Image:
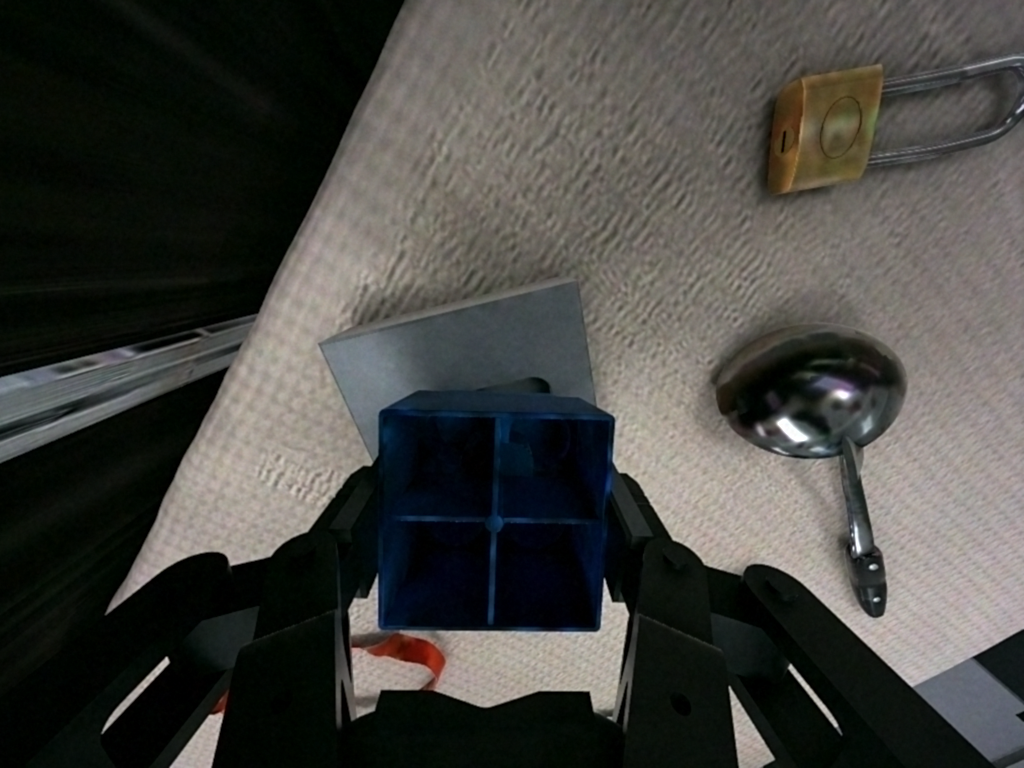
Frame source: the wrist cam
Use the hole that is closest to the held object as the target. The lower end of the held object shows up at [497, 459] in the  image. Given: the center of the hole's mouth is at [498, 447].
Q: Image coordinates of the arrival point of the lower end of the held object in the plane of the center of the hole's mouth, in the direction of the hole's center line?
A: [497, 447]
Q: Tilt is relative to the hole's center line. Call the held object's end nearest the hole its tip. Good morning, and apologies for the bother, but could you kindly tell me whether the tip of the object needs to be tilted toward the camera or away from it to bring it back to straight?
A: Toward
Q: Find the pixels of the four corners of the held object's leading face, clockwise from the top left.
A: [431, 389], [567, 394], [560, 526], [429, 523]
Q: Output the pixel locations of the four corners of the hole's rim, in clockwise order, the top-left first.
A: [415, 403], [548, 372], [571, 485], [455, 509]
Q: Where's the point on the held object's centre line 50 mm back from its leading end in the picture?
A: [494, 514]
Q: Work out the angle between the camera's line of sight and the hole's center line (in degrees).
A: 32.3 deg
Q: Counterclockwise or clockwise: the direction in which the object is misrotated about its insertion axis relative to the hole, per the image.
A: clockwise
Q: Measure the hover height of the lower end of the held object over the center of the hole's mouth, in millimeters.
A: 10.0 mm
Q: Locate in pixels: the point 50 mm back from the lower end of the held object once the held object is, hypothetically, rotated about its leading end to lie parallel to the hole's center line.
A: [495, 555]
